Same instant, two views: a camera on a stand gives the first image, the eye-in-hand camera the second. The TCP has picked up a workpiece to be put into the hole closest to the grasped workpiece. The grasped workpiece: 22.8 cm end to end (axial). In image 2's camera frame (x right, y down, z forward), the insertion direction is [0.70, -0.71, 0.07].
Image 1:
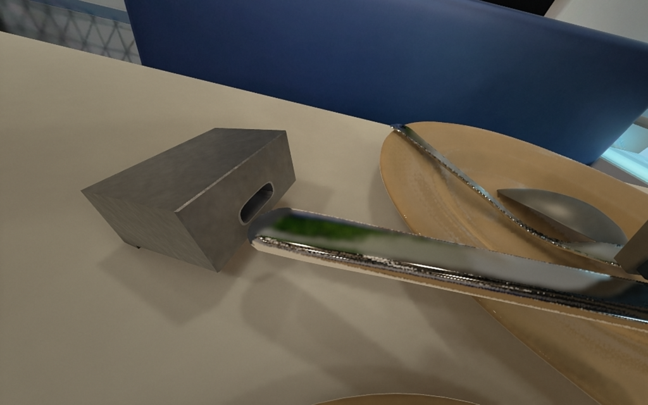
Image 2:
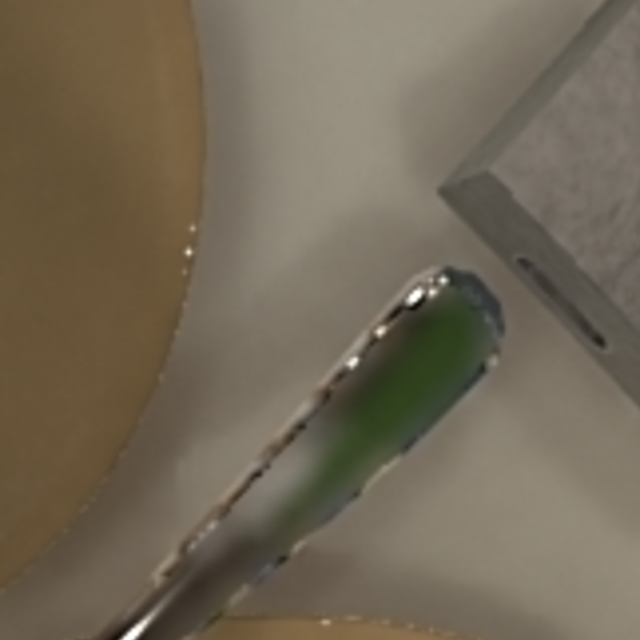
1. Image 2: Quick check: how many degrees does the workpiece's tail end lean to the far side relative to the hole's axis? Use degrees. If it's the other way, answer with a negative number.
-1
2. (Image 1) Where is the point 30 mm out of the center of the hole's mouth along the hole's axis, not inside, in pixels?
x=331, y=213
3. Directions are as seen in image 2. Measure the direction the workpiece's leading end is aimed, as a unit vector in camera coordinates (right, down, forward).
[0.71, -0.70, 0.07]
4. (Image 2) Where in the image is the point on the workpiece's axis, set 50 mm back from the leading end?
x=260, y=522
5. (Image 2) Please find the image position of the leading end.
x=485, y=288
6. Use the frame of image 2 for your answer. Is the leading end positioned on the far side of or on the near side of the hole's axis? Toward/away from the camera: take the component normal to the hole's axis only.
Near side
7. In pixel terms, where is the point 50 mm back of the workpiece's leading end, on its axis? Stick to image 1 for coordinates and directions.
x=422, y=258
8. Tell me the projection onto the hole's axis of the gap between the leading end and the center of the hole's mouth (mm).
8 mm
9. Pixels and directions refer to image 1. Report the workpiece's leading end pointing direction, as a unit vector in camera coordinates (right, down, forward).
[-0.93, -0.15, 0.33]
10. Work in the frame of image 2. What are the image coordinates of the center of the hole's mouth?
x=563, y=303
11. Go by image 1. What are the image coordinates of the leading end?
x=256, y=222
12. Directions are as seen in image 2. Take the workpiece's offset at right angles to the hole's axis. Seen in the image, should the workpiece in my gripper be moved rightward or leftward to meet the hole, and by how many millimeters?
Rightward, 11 mm
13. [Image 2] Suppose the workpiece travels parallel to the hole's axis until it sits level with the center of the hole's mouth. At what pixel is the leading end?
x=518, y=251
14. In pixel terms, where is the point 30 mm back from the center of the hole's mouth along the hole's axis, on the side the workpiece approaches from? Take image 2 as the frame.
x=440, y=442
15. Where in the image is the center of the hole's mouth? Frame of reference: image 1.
x=258, y=201
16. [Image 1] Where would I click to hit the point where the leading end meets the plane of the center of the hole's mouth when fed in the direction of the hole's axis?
x=237, y=218
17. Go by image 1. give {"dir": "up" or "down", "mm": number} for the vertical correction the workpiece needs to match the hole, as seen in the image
{"dir": "up", "mm": 8}
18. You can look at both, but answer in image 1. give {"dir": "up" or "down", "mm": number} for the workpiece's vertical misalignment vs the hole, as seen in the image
{"dir": "down", "mm": 8}
